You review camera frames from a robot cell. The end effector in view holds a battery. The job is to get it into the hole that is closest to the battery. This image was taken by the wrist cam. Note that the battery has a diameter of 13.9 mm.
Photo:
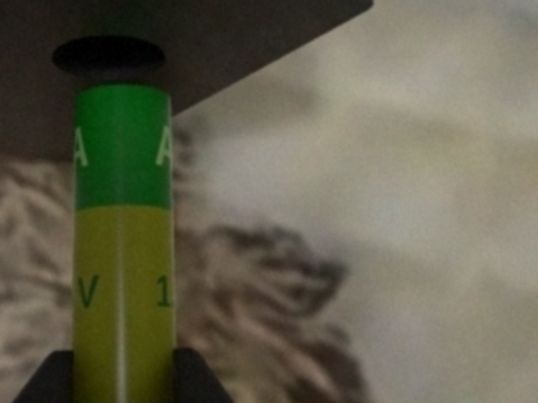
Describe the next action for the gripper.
Move the battery 2.0 mm left and 8.1 mm toward the camera. Then push it straight in.
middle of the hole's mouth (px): [108, 58]
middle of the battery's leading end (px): [123, 91]
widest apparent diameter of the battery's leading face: 95 px
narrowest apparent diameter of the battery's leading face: 31 px
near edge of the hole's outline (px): [108, 35]
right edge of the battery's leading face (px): [170, 91]
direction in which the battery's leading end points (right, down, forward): [-0.02, -0.95, 0.31]
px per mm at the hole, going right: 7.3
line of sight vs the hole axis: 67 deg
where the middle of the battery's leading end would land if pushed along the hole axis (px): [122, 80]
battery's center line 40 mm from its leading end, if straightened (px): [125, 377]
